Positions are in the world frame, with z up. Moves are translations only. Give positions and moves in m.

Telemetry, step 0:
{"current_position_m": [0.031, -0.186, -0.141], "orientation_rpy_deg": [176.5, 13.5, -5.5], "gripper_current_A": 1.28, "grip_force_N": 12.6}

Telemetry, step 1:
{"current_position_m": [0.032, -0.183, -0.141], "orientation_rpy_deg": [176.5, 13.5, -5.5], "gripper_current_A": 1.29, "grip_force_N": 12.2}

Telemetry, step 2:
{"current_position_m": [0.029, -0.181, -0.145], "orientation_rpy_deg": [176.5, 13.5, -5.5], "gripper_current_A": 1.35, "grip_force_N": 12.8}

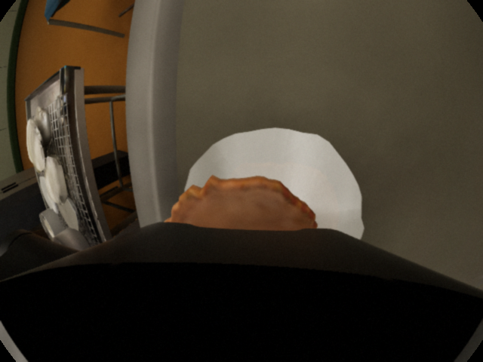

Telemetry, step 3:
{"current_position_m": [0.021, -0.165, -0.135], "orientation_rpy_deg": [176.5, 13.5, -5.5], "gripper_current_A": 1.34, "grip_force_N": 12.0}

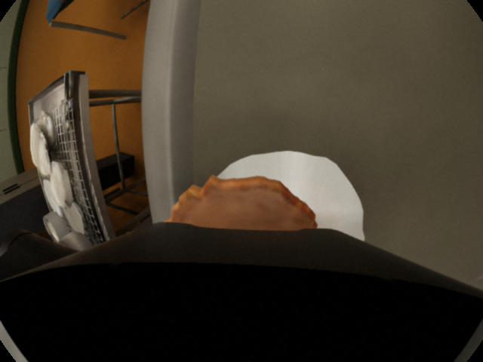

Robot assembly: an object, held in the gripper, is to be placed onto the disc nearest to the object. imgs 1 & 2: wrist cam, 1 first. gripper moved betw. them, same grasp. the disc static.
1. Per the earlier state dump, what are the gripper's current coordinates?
[0.021, -0.165, -0.135]

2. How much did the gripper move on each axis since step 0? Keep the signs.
[-0.010, 0.021, 0.006]

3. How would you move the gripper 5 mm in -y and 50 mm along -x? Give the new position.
[-0.029, -0.170, -0.135]
